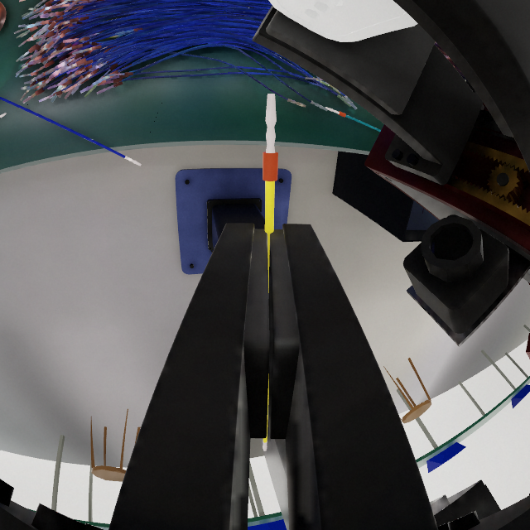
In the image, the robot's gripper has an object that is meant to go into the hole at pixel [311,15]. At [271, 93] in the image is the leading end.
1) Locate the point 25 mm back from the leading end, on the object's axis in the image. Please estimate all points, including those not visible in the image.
[269, 213]

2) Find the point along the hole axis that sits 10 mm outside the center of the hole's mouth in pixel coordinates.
[287, 56]

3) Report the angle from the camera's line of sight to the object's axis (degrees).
84.6

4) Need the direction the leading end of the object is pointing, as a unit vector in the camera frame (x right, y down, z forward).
[0.01, -0.86, -0.51]

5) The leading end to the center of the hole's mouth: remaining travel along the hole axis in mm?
16.2 mm

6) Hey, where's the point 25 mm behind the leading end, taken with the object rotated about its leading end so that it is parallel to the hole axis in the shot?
[217, 205]

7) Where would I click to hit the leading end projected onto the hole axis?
[271, 85]

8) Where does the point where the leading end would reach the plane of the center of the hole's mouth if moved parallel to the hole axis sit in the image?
[307, 29]

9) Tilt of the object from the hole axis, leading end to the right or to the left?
left

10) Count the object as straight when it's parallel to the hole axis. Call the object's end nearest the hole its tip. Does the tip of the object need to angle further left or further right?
Further right

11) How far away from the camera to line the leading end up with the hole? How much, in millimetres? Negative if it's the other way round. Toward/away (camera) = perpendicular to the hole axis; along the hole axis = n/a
-6.9

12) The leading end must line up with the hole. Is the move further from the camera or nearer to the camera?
nearer

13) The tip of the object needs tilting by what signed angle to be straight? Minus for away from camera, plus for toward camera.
-4.6°

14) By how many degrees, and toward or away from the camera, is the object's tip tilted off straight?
4.6 degrees, toward the camera.
